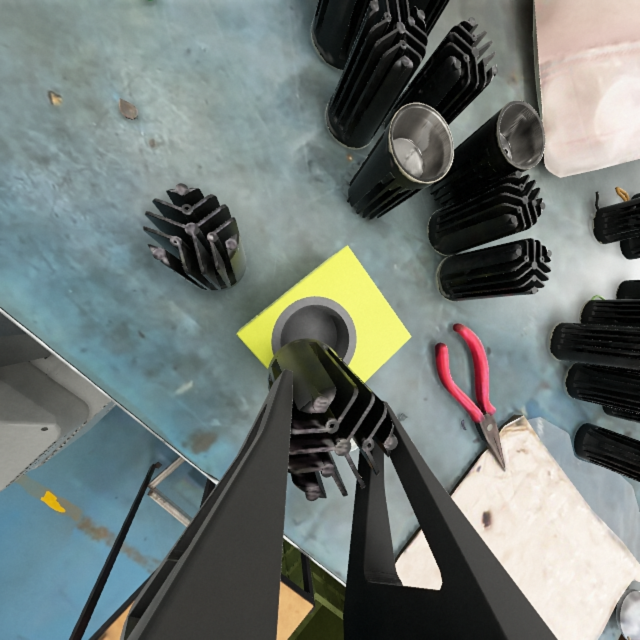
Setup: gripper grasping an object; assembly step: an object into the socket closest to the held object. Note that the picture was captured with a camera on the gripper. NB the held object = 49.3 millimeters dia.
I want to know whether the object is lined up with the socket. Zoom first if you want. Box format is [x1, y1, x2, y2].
[180, 280, 430, 530]
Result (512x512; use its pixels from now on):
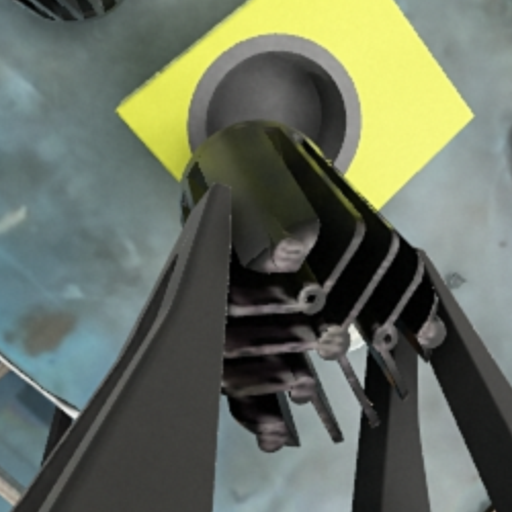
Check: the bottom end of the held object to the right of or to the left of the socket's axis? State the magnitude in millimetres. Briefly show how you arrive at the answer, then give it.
Leading end at (256, 194), socket at (279, 123)
Gap along the axis ≈ 8.9 mm
Pushed straight in, it lands at (250, 187)
Its miss has a component of 28.9 px to the left
Scale that way ≈ 2.84 px/mm
Offset = 28.9 / 2.84 = 10.2 mm
Final answer: 10.2 mm left
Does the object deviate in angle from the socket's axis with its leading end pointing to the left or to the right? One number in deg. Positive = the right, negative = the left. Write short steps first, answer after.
Leading end at (256, 194)
50 mm back along its center line: (296, 271)
If it were straight, that would be at (305, 250)
The difference has a component of 7.8 px to the left
At about 4.26 px/mm, that's 7.8 / 4.26 = 1.8 mm
Its tail end leans asin(1.8 / 50) = 2° that way, so its leading end points to the right
Final answer: 2
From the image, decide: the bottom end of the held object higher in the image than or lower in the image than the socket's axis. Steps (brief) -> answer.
Leading end at (256, 194), socket at (279, 123)
Gap along the axis ≈ 8.9 mm
Pushed straight in, it lands at (250, 187)
Its miss has a component of 62.6 px toward the bottom of the picture
Scale that way ≈ 2.9 px/mm
Offset = 62.6 / 2.9 = 21.6 mm
Final answer: lower
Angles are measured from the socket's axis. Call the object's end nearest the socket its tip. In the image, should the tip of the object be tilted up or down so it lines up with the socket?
down
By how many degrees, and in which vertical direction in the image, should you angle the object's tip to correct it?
6° down
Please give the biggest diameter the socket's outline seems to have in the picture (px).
146
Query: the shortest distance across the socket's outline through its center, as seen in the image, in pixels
139
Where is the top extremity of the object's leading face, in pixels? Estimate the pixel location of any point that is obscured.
(257, 119)
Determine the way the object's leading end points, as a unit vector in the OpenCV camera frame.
[-0.24, -0.13, 0.96]
